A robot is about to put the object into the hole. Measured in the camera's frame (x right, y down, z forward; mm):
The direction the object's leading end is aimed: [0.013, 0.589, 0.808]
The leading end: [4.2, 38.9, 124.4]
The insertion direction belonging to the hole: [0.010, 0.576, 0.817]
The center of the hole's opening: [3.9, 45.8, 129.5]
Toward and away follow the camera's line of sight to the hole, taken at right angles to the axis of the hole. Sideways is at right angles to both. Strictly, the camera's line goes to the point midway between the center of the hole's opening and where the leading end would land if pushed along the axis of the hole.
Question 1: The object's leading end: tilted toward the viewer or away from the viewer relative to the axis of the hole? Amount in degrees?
1° toward
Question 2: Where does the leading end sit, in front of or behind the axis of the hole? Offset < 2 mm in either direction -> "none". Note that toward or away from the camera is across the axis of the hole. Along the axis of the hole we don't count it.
behind
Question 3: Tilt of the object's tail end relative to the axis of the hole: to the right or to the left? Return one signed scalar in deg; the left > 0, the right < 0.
0
